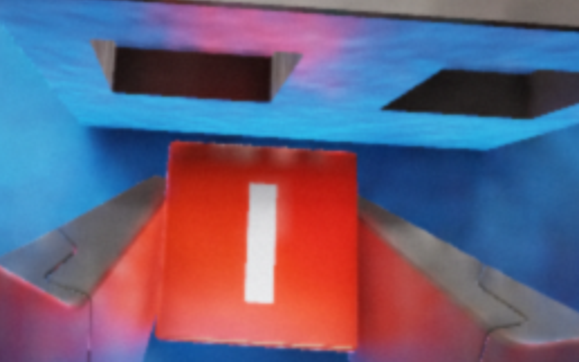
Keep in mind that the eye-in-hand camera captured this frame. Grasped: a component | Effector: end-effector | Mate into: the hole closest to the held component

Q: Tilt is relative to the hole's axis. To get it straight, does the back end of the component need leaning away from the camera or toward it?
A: Away from the camera
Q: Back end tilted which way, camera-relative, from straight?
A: Toward the camera.
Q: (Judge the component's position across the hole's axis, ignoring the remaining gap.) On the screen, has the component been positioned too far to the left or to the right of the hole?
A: It has been positioned too far to the right.
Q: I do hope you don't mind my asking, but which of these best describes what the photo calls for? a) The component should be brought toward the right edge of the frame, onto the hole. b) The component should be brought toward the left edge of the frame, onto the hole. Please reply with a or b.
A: b
